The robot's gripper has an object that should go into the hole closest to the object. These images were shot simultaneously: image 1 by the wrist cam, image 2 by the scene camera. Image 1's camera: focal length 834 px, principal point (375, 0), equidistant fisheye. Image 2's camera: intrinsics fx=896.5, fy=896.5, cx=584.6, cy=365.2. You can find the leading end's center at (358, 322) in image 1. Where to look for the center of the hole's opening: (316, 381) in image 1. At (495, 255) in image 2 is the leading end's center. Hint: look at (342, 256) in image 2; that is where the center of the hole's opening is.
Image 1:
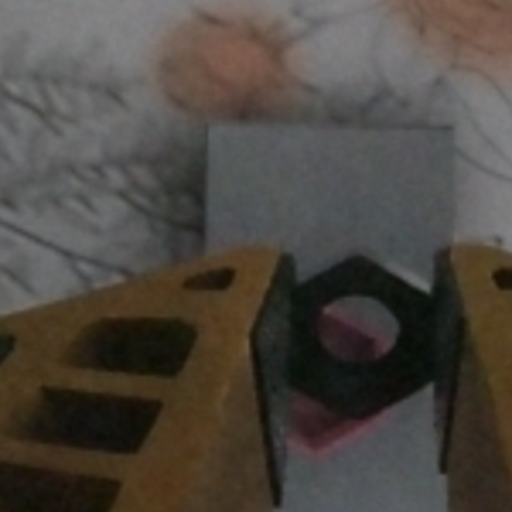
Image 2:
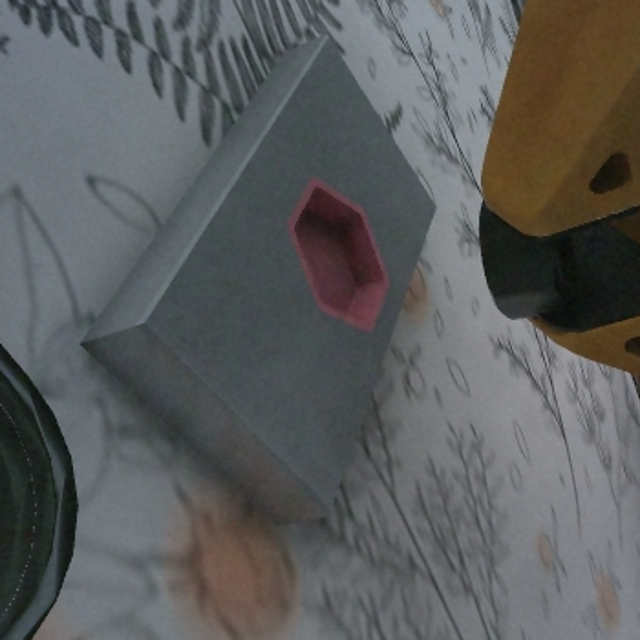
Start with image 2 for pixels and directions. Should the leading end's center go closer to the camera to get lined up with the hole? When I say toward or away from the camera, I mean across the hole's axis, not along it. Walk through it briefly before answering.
Image 2: leading end at (495, 255), hole at (342, 256)
Image 1: leading end at (358, 322), hole at (316, 381)
Let g be the gap along the axis, d the offset away from image 2's camera, and s the offset downward in image 2
s ≈ 7.2 mm
In image 2 it looks 20.9 mm out along the axis: 0.85 g + 0.53 d - 0.01 s = 20.9
In image 1 it looks 8.3 mm across the axis (right is positive): -0.87 d - 0.49 s = 8.3
Solving: g = 33.2 mm, d = -13.6 mm
Final answer: No

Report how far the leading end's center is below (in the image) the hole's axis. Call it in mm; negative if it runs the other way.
+7.2

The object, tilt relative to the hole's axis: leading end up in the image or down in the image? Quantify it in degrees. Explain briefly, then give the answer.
Leading end at (495, 255)
10 mm back along its center line: (561, 246)
If it were straight, that would be at (556, 237)
The difference has a component of 10.4 px down in the image
At about 6.92 px/mm, that's 10.4 / 6.92 = 1.5 mm
Its back end leans asin(1.5 / 10) = 9° that way, so its leading end points up in the image
Final answer: Up, 9 degrees

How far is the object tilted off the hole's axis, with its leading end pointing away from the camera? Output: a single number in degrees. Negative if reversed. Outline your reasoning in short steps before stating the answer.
If it were straight, the object would be seen about 67° from end-on
It's seen about 76° from end-on
Its back end leans 76 - 67 = 9° farther from the camera, so its leading end points closer to the camera
Final answer: -9
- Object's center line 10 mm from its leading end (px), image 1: (356, 340)
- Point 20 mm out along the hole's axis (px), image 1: (335, 412)
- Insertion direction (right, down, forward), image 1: [-0.20, 0.22, 0.95]
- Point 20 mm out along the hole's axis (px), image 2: (441, 224)
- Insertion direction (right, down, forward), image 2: [-0.92, 0.23, 0.33]
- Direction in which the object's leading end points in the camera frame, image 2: [-0.98, 0.12, 0.16]
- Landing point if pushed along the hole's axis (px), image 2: (313, 310)
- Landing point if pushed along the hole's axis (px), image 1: (320, 289)
